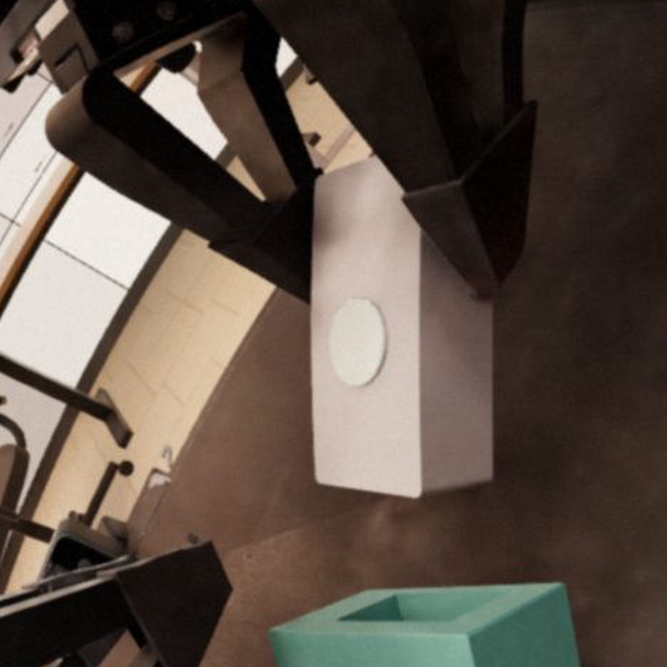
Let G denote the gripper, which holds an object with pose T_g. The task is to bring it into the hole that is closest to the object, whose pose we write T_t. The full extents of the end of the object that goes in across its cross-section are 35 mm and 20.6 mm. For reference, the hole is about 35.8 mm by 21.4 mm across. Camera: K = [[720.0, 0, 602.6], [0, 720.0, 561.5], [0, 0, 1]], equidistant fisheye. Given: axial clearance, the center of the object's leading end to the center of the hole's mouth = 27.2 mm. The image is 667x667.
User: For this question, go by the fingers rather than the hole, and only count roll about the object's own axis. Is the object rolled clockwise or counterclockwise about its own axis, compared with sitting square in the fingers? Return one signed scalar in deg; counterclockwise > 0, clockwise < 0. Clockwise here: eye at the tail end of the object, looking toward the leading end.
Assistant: -7
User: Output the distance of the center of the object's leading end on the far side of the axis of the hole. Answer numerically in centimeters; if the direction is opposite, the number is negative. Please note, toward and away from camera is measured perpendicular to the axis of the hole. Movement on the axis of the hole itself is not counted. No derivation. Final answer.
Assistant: -0.12
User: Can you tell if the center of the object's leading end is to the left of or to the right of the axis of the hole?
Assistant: right
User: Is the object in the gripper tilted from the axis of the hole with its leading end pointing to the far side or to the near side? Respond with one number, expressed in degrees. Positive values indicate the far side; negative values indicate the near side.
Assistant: 7
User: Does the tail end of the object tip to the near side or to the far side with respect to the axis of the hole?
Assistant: near side
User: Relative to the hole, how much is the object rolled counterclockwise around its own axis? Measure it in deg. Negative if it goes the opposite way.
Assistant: -5
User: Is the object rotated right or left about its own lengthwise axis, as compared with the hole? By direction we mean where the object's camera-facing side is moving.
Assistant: left
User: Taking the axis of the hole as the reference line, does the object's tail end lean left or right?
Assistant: right
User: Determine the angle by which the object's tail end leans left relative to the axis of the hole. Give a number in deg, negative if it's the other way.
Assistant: -9
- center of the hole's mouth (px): (420, 606)
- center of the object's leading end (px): (401, 483)
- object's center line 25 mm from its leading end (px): (398, 365)
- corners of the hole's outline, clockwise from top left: (333, 620), (396, 594), (512, 590), (450, 621)
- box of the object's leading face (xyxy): [315, 471, 493, 499]
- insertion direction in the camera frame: [0.16, 0.97, 0.20]
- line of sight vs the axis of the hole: 78°
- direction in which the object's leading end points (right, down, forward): [-0.02, 0.96, 0.27]
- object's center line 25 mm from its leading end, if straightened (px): (380, 368)
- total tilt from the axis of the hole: 11°
